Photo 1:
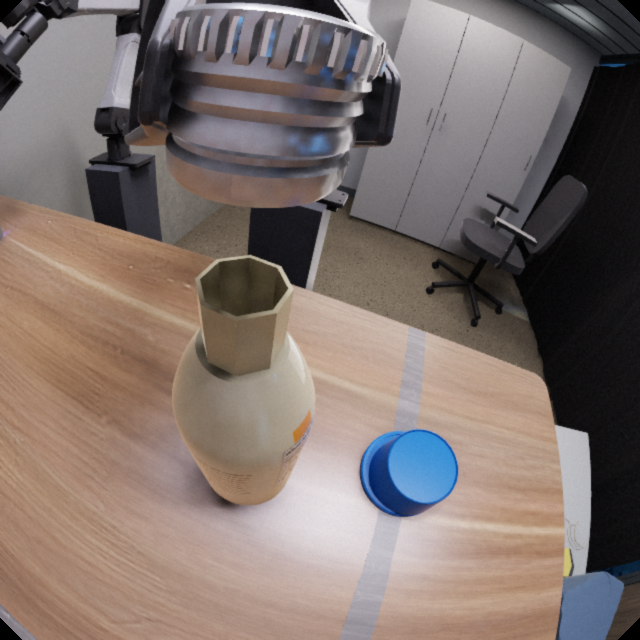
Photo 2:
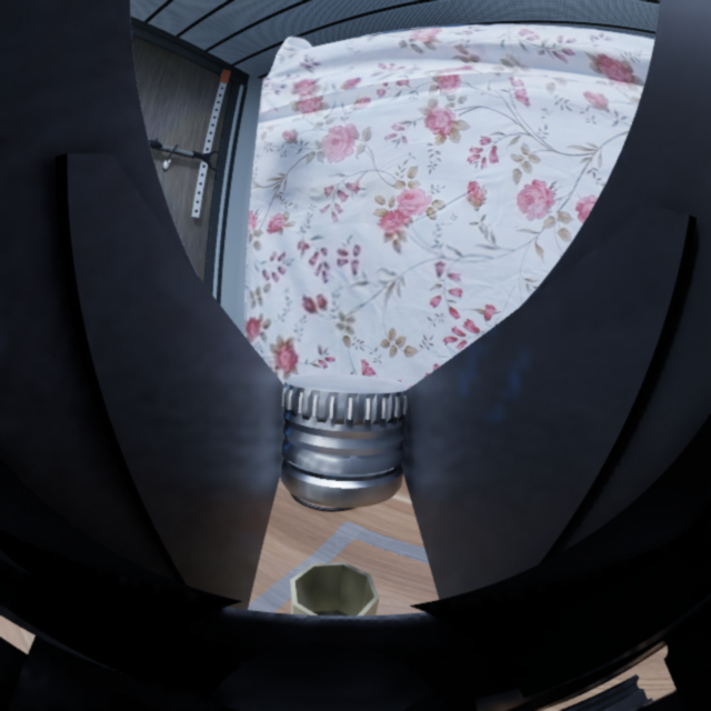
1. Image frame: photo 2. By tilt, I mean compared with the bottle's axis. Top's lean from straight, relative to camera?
7° away from the camera.

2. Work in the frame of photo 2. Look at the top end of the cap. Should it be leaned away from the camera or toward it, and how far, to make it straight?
Toward the camera, 7 degrees

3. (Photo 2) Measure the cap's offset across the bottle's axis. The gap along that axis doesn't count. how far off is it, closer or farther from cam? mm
farther, 7.2 mm
